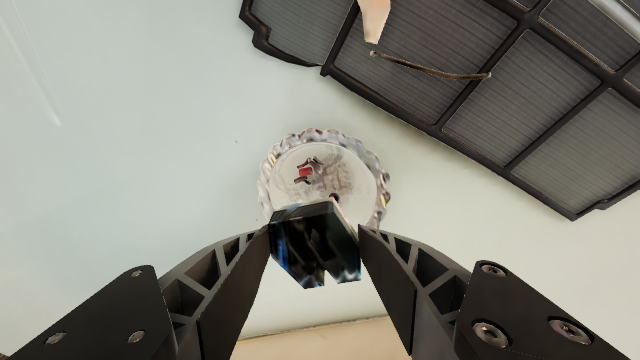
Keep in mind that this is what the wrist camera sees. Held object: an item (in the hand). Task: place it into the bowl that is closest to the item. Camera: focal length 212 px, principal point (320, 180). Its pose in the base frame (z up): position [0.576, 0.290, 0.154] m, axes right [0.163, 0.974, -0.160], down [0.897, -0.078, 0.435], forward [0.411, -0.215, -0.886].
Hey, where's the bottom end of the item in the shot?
(317, 235)
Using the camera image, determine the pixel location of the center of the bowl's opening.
(320, 199)
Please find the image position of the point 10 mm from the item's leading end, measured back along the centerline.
(317, 246)
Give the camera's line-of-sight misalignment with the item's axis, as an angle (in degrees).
37
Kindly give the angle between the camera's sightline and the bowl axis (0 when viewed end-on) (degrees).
33
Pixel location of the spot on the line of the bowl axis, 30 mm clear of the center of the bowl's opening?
(311, 228)
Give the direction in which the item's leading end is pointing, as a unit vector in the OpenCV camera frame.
[-0.03, -0.38, 0.92]
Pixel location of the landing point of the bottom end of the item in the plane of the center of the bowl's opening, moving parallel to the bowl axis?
(322, 216)
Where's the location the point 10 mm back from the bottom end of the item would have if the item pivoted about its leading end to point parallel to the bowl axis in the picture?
(314, 247)
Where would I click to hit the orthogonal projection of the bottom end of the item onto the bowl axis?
(315, 217)
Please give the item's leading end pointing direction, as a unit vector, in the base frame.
[0.03, -0.20, -0.98]
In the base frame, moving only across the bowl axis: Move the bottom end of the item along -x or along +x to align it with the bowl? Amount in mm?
13.4 mm -x
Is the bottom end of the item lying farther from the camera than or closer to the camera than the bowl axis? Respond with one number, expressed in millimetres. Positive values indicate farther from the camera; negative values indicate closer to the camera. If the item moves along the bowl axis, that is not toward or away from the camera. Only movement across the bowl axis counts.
+12.8
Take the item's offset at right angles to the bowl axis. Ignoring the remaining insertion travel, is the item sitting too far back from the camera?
Yes.
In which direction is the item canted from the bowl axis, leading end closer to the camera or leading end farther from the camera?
Farther
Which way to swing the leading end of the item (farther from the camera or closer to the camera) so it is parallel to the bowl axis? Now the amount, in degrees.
6° closer
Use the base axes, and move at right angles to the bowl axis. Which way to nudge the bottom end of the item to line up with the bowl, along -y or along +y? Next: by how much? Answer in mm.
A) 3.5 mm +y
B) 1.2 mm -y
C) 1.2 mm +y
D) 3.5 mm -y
C
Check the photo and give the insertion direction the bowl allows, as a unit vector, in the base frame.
[0.00, 0.00, -1.00]
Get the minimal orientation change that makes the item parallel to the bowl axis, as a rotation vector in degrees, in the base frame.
[11, 2, 0]
